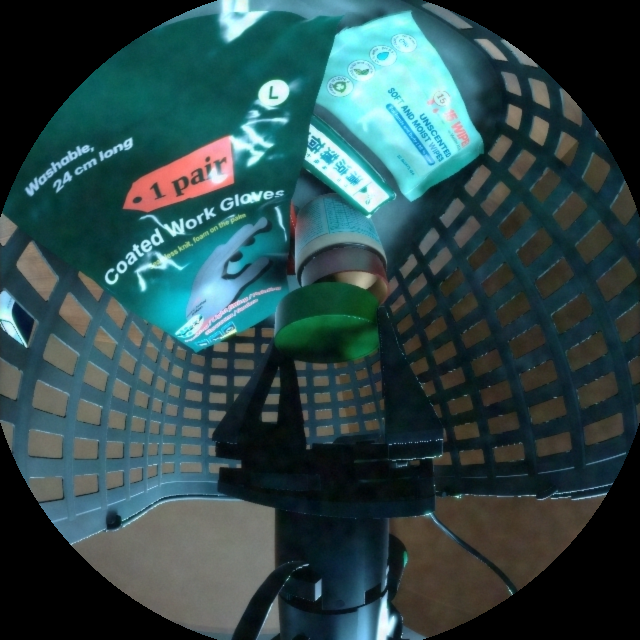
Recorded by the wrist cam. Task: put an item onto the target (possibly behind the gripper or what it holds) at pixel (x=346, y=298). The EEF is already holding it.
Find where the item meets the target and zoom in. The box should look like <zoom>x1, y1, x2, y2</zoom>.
<zoom>230, 200, 460, 430</zoom>
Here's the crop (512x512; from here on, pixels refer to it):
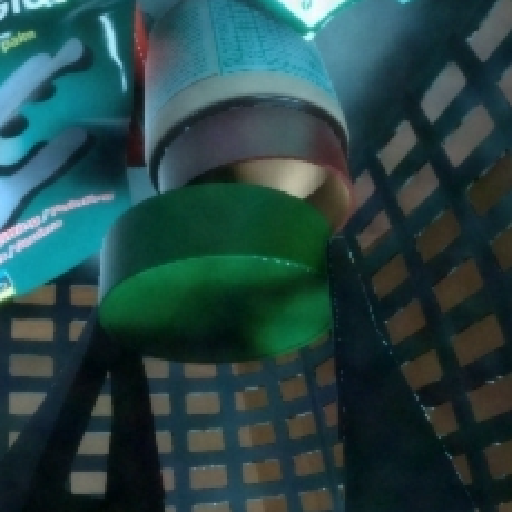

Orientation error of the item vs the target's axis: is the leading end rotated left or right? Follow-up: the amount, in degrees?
right, 3 deg

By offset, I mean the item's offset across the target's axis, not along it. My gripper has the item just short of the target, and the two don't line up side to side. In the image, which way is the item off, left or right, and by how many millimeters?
Left, 13.9 mm

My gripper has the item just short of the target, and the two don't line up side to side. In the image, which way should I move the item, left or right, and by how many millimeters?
Right, 13.9 mm

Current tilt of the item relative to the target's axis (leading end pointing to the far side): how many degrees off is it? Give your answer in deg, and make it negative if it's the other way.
4

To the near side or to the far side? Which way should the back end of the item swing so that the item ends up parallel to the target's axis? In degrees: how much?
far side, 4 deg

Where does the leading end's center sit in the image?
(218, 257)

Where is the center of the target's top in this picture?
(260, 218)

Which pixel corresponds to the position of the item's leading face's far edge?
(229, 308)

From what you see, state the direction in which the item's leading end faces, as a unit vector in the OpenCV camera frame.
[-0.03, -0.86, 0.52]

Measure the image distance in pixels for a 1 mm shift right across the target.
3.3

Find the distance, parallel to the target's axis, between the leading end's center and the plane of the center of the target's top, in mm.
11.6 mm

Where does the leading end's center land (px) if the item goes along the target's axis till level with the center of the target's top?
(214, 224)
